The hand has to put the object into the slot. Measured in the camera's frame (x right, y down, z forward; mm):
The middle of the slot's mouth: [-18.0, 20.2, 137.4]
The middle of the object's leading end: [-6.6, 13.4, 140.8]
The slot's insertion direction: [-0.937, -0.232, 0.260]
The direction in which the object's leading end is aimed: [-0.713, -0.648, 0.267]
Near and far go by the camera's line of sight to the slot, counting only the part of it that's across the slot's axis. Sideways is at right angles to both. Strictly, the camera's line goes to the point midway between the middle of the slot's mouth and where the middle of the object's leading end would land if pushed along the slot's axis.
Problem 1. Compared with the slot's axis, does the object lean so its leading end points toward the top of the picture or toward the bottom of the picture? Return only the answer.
Up

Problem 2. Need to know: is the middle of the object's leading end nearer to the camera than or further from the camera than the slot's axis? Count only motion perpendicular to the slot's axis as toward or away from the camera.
Further

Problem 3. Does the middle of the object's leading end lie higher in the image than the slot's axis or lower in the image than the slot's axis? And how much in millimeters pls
Higher, 10 mm
